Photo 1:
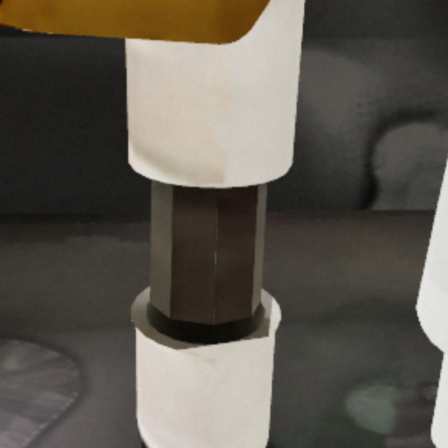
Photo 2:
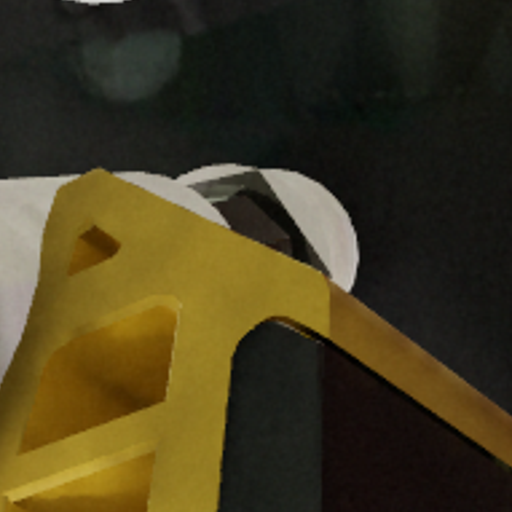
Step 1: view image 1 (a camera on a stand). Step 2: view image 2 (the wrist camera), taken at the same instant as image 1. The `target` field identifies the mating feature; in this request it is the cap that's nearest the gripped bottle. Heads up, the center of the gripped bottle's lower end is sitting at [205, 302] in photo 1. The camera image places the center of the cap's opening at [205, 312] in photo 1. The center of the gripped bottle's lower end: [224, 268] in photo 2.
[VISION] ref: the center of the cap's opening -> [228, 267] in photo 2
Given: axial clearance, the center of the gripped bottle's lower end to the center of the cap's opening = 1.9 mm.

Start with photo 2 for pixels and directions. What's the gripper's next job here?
Tilt the gripped bottle's back end 8° right and 3° up in the image, pivoting on its leading end. Then guide it straight in.

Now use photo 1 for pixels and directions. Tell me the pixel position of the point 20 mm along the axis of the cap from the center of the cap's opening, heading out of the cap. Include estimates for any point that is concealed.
[209, 198]

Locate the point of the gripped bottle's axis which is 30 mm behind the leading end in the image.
[209, 112]

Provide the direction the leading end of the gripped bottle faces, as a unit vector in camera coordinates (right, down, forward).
[-0.03, 0.91, 0.42]

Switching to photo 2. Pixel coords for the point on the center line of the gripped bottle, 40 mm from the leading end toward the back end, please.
[56, 319]

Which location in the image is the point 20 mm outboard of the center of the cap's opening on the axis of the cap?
[182, 279]

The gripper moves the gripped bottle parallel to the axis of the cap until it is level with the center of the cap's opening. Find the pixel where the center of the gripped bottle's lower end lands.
[228, 267]

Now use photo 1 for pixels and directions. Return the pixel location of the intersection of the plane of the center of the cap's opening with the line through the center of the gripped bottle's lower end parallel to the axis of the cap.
[205, 312]

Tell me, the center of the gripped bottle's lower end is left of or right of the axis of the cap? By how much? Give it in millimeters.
0.0 mm
